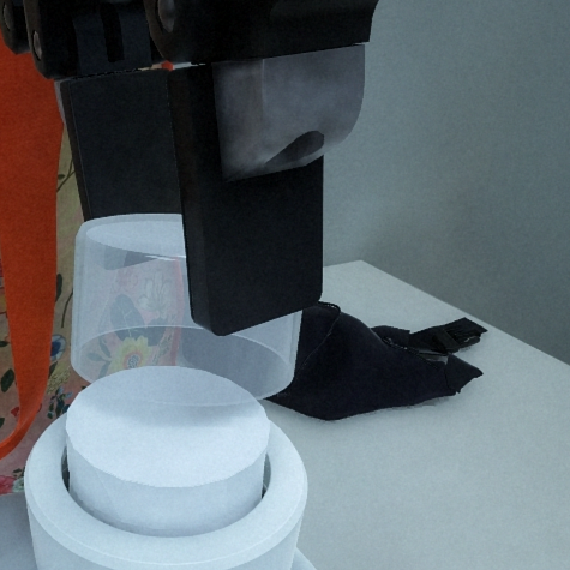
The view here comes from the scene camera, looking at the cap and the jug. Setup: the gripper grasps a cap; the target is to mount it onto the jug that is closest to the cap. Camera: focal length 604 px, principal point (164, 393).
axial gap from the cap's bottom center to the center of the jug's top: 5.8 mm
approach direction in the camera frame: [-0.04, 0.83, 0.56]

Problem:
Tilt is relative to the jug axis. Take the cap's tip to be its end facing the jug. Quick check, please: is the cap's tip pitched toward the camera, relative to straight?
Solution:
Yes

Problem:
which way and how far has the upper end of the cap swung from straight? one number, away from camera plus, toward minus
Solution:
+10.6°
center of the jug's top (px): (167, 416)
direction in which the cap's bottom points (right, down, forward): [-0.06, 0.91, 0.40]

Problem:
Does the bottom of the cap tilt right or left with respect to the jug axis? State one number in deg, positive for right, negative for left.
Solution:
-1.0

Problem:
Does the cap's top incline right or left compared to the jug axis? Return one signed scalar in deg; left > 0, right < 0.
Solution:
-1.0
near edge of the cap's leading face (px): (180, 406)
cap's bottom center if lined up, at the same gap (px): (169, 392)
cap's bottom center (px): (182, 360)
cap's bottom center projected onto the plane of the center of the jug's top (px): (180, 383)
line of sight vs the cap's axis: 69.6°

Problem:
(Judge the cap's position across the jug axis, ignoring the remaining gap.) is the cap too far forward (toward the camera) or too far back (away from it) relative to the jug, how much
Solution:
too far back, 12.1 mm

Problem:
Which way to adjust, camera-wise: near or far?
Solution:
Near.
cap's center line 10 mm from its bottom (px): (185, 314)
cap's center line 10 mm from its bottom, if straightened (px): (184, 317)
